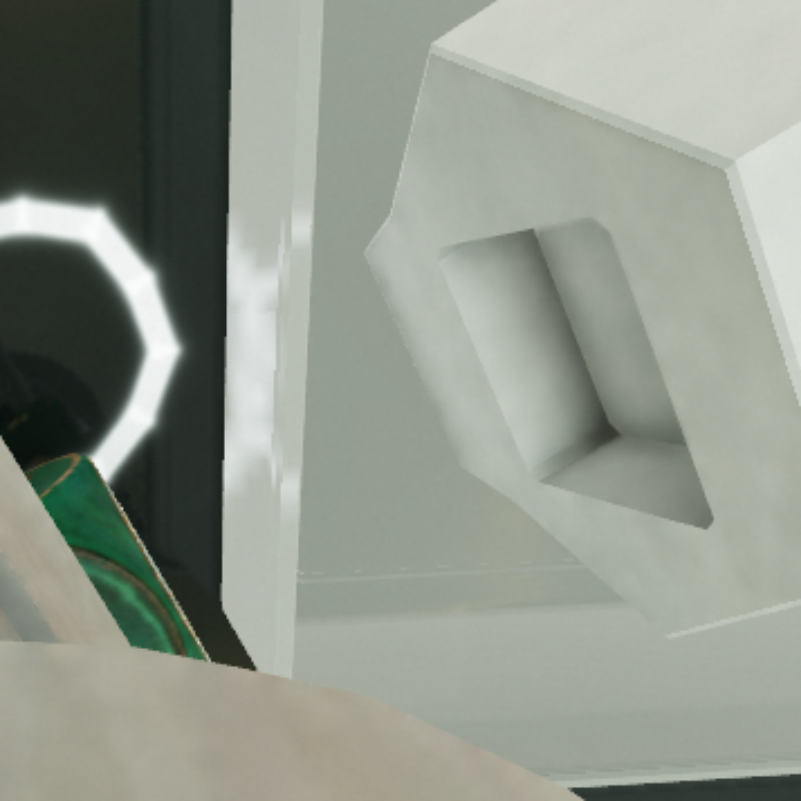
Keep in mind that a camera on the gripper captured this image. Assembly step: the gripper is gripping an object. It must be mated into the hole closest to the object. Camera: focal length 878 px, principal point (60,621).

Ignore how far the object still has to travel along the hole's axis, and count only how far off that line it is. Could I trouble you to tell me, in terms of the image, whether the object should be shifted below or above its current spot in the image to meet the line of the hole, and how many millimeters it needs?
Below, 6.3 mm

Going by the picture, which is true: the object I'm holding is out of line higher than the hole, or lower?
higher

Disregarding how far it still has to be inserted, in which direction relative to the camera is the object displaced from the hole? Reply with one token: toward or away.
toward

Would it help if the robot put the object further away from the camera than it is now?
Yes
